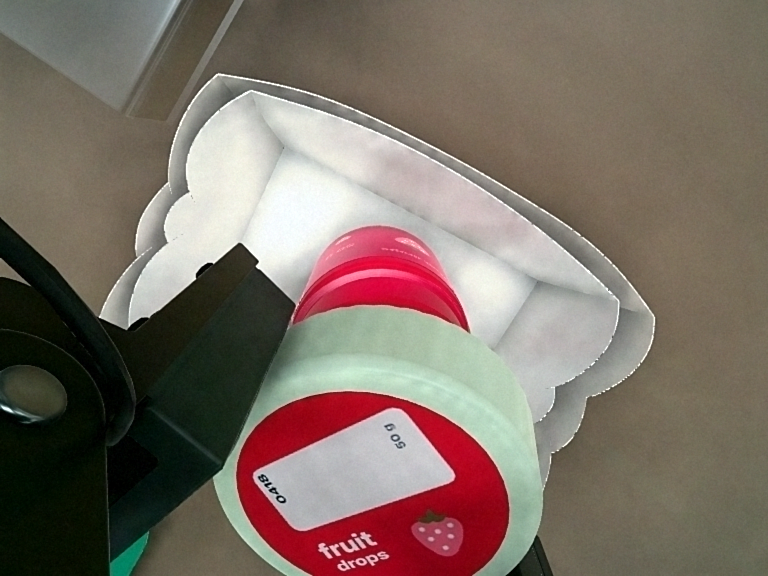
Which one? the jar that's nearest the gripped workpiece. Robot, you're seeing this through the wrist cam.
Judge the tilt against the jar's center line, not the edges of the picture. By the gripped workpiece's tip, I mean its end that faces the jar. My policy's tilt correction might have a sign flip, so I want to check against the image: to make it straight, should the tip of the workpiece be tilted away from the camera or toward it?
The tip should be tilted away from the camera.

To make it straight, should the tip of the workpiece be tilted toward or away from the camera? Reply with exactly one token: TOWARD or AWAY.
AWAY

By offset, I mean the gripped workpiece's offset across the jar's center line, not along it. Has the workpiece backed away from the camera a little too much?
No

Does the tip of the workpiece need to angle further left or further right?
Further left

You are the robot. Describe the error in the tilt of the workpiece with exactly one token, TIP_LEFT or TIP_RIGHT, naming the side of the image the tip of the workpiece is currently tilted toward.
TIP_RIGHT

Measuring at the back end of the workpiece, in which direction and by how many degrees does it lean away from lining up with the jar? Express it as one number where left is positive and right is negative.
+11°
